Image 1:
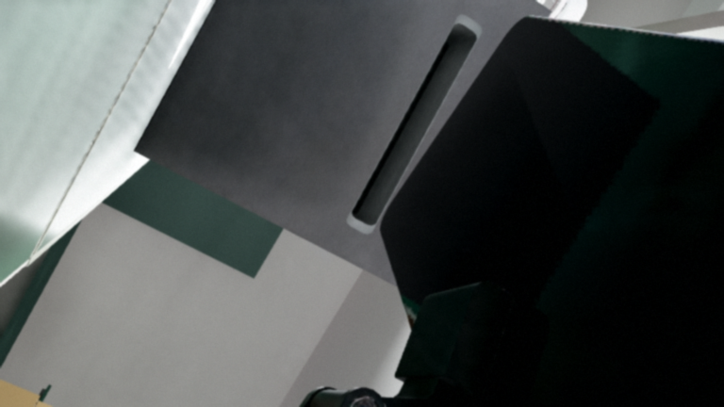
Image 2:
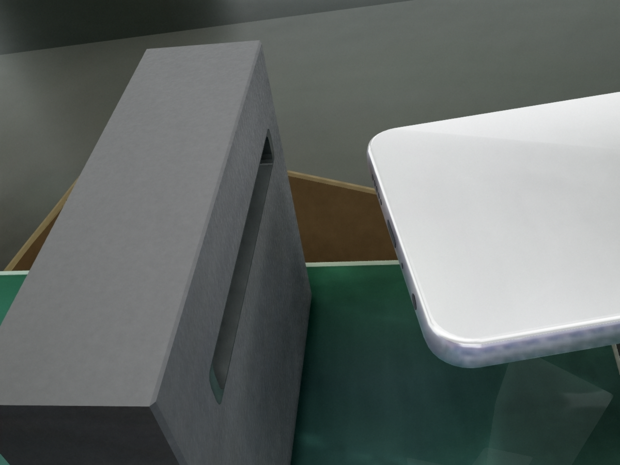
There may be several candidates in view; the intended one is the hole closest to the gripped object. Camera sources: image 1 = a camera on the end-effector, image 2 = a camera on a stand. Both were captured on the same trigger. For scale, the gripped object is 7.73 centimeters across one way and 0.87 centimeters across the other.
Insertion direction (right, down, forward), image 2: [-0.99, 0.03, 0.16]
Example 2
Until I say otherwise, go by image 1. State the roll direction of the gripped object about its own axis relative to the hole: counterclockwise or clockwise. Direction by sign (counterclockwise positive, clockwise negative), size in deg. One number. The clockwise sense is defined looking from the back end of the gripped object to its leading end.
-2
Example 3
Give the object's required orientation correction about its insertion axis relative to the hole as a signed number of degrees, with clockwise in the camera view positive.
-2°
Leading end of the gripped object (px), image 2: (391, 234)
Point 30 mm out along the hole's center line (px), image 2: (371, 241)
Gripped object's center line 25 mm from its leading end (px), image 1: (475, 148)
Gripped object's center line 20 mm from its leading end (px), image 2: (475, 220)
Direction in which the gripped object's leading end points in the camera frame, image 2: [-0.99, 0.16, -0.03]
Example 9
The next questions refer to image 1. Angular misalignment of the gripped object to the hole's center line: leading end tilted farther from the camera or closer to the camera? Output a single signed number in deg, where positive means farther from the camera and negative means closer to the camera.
8
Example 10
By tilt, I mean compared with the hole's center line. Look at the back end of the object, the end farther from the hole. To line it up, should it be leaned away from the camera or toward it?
Away
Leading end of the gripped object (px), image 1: (455, 129)
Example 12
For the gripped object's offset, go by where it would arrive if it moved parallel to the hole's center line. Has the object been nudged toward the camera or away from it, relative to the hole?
Away from it
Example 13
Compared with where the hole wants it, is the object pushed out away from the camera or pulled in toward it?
Pushed out
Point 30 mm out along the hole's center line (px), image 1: (444, 126)
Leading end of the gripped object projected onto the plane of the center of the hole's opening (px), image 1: (420, 127)
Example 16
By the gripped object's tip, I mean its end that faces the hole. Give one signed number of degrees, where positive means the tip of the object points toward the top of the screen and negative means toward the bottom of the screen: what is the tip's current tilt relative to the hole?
11
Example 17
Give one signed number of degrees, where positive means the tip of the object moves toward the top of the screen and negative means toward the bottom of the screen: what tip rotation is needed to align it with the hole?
-11
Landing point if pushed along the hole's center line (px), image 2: (246, 239)
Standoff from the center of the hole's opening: 34.7 mm
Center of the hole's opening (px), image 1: (414, 125)
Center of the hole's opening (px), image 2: (248, 244)
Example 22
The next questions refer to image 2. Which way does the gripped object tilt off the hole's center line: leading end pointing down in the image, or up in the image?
Down
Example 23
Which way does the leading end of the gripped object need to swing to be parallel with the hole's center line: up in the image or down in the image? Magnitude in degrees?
8° up
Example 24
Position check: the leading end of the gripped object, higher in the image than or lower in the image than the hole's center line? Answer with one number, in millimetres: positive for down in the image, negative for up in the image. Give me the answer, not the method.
-1.3
